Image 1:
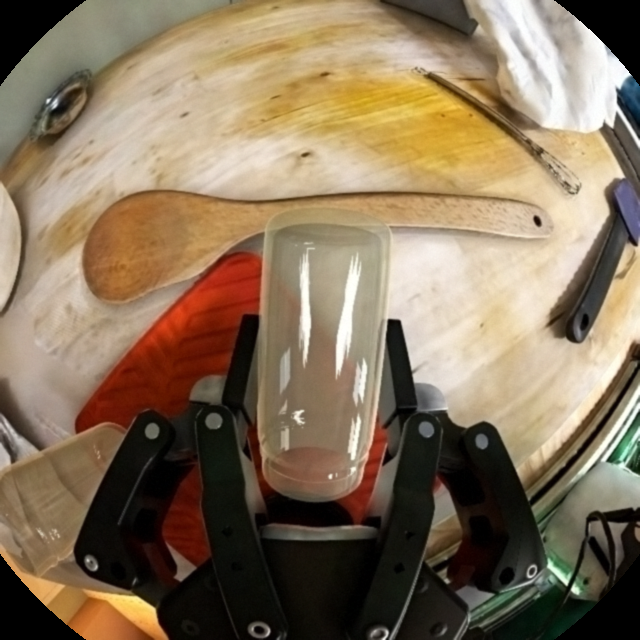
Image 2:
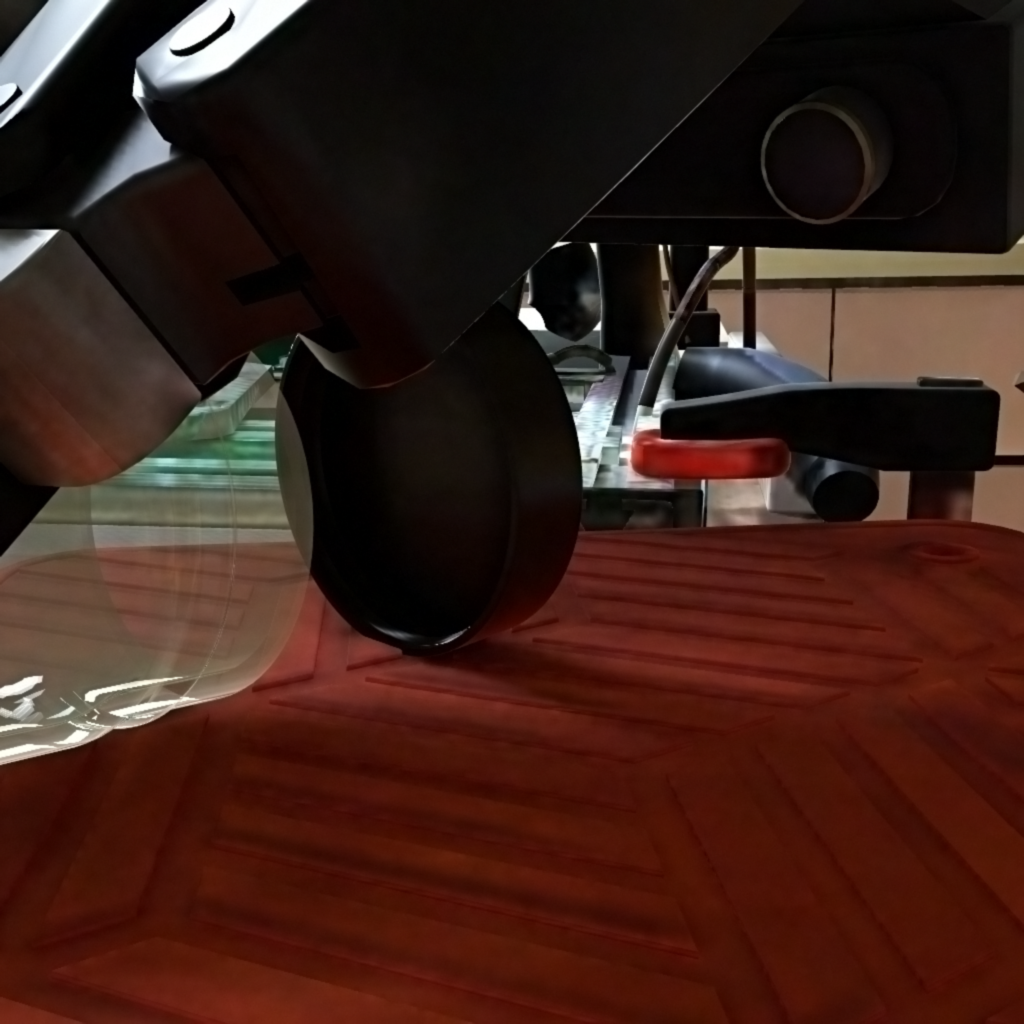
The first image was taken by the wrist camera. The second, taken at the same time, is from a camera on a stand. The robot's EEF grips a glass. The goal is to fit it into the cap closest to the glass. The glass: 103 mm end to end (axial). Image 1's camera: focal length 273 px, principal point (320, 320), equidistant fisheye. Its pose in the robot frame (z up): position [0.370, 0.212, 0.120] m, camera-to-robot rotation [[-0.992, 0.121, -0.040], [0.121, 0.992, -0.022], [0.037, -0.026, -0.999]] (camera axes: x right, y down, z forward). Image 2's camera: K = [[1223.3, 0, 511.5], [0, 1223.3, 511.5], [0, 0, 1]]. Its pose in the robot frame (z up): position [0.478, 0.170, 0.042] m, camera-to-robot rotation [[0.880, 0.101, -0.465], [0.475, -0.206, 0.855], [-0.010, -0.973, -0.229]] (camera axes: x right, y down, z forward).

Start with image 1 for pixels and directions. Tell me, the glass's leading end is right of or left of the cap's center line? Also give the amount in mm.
Right, 0.1 mm

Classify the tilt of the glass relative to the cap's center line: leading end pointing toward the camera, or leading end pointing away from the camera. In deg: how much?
Away, 8.3°

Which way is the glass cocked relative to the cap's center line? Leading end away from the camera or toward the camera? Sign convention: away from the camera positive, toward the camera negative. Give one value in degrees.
8.3

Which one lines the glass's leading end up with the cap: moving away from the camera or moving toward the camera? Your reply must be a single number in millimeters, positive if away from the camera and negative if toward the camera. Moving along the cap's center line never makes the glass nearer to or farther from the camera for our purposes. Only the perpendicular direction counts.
0.5

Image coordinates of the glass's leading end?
(312, 469)

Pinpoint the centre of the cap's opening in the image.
(303, 517)

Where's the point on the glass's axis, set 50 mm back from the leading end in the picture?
(320, 363)

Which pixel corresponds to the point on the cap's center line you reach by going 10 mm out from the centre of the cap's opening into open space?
(306, 502)

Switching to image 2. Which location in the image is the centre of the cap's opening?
(383, 474)

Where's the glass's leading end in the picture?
(185, 511)

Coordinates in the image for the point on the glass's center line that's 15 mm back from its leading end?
(69, 519)

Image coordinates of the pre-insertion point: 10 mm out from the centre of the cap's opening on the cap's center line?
(323, 487)

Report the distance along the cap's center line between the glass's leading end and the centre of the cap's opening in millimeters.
30.1 mm

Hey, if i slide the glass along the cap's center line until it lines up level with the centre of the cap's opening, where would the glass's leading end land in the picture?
(383, 471)

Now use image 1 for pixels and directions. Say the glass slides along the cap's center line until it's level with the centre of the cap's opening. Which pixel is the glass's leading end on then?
(303, 518)

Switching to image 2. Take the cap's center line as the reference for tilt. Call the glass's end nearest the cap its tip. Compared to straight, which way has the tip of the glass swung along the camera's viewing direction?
Away from the camera
